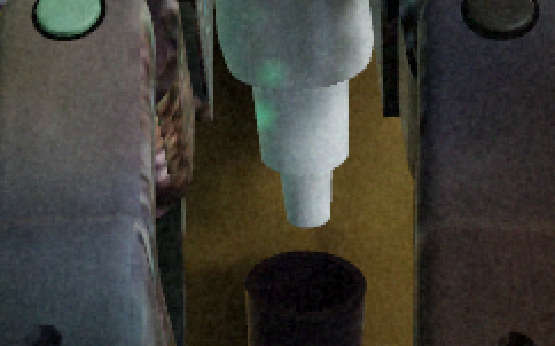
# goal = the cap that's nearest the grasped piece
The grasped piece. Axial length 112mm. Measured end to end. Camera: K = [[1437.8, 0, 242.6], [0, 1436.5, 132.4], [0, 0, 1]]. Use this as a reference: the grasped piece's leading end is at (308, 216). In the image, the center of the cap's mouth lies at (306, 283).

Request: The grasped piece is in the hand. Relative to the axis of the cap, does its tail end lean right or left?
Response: left
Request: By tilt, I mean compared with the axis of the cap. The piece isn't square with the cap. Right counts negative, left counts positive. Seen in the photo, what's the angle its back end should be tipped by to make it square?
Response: -3.7°
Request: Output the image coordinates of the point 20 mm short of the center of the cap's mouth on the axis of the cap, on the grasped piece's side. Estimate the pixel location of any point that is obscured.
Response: (307, 135)
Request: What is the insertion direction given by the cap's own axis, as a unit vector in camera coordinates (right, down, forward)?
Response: [0.01, 0.88, 0.47]
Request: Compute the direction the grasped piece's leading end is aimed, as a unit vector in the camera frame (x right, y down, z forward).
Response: [0.07, 0.88, 0.48]
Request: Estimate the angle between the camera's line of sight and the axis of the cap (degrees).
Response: 56.1
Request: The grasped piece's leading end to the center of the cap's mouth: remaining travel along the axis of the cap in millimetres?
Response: 9 mm
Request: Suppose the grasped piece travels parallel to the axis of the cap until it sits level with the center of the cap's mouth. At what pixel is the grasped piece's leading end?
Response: (307, 283)
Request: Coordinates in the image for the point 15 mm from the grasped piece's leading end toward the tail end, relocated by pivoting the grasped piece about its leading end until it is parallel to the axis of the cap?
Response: (310, 100)
